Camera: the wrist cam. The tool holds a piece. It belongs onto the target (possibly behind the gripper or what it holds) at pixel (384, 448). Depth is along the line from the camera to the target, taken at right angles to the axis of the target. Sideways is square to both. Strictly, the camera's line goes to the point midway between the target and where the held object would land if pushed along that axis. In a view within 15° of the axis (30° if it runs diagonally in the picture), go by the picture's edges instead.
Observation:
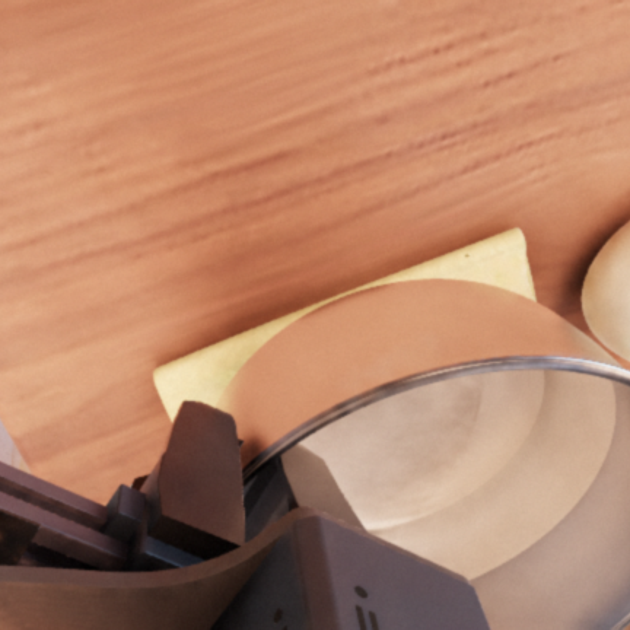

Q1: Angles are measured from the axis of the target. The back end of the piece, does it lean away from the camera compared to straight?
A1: Yes
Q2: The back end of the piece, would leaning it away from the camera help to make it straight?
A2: No
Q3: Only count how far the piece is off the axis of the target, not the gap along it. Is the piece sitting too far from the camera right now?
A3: No
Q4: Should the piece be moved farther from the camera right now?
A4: Yes
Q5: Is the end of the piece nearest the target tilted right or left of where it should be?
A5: right
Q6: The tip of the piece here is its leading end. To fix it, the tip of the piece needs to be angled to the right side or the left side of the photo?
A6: It needs to be angled to the left side.
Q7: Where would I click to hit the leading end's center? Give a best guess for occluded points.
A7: (387, 419)
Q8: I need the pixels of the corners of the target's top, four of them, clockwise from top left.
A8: (147, 381), (529, 232), (576, 502), (264, 627)
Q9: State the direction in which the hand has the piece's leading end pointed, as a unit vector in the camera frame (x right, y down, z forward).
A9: [-0.17, -0.59, 0.79]
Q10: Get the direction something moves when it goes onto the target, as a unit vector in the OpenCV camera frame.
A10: [-0.20, -0.47, 0.86]
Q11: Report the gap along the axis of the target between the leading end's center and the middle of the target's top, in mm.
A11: 20.1
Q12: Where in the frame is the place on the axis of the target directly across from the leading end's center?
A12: (408, 492)
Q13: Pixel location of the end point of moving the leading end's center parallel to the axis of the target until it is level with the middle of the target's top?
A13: (363, 378)
